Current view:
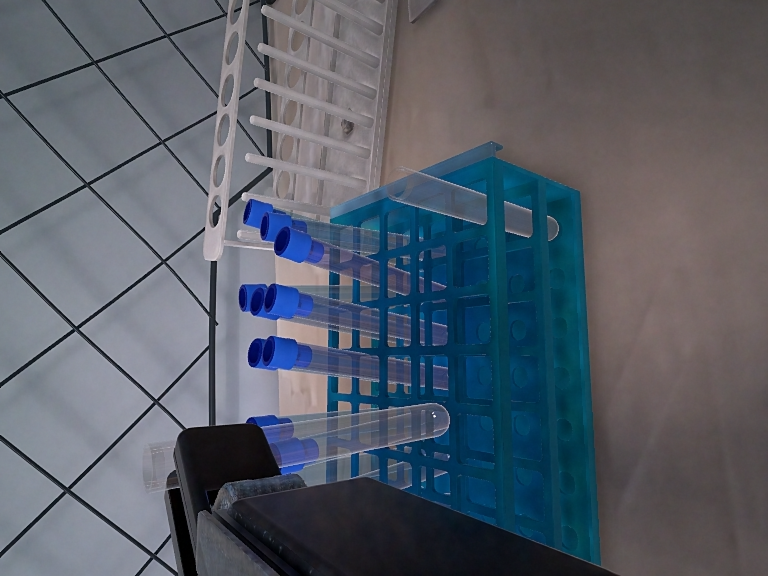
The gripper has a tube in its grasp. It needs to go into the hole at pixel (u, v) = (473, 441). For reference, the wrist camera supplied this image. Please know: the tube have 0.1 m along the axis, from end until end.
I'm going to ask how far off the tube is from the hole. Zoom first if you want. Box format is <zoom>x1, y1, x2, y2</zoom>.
<zoom>340, 320, 540, 520</zoom>
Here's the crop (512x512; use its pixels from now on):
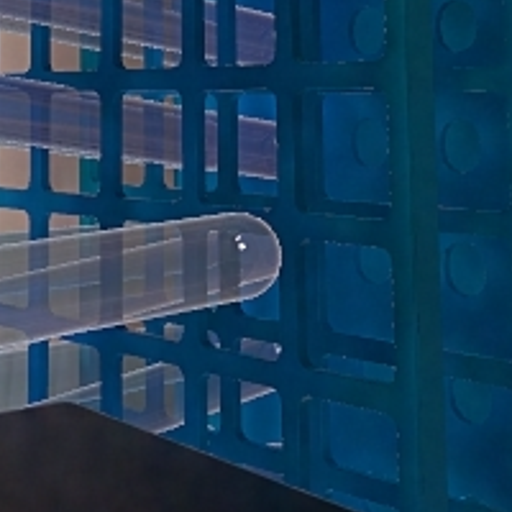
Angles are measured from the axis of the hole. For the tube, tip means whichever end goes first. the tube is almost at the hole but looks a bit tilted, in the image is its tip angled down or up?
its tip is angled up.
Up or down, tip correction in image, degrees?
Down 2°
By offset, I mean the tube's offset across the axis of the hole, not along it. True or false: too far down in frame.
False
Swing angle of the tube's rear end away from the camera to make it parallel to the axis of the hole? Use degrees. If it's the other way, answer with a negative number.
-3
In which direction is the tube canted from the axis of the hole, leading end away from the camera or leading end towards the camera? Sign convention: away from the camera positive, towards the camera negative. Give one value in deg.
-3
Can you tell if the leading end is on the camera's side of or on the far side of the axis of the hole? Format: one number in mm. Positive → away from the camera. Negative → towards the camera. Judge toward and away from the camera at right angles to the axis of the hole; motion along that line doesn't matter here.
0.3
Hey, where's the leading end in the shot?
[269, 250]
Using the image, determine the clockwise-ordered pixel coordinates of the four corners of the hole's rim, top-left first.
[294, 238], [391, 249], [395, 388], [297, 367]
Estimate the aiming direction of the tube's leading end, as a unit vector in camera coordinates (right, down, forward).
[0.80, 0.03, 0.60]
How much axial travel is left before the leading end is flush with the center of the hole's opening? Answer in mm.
12.9 mm
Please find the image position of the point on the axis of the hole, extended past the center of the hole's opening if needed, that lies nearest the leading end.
[281, 319]
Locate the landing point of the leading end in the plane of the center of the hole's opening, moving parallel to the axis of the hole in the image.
[329, 244]
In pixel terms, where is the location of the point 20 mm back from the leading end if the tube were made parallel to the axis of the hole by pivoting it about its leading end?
[163, 261]
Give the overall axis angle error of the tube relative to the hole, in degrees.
4
